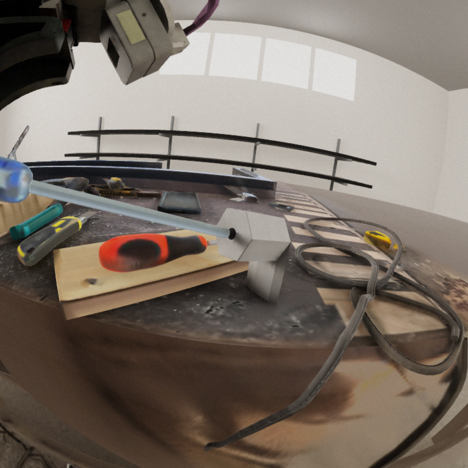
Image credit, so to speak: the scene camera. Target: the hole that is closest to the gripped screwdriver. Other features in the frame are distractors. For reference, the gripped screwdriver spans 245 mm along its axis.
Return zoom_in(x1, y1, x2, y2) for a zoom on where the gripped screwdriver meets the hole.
zoom_in(180, 180, 280, 280)
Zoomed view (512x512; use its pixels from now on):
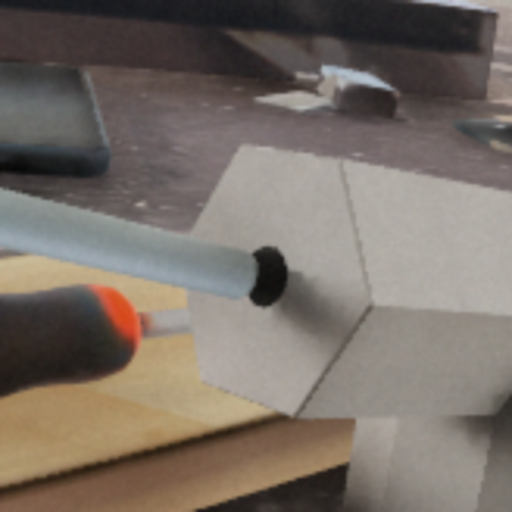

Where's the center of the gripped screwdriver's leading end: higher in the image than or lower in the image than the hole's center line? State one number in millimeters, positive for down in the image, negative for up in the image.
0

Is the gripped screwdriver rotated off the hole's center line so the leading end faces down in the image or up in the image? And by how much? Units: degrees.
7° down

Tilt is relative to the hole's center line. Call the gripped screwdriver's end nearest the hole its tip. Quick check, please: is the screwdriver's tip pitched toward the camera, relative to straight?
Yes

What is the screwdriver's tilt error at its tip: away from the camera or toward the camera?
The tip is off by 9° toward the camera.

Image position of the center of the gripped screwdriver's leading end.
[247, 276]

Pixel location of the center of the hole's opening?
[265, 276]

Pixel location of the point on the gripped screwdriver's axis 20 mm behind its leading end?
[119, 245]

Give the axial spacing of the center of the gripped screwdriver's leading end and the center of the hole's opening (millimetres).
3

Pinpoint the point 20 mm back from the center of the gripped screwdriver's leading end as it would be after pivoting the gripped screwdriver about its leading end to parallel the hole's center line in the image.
[129, 266]

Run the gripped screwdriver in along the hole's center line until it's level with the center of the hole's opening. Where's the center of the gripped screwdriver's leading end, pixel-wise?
[266, 278]
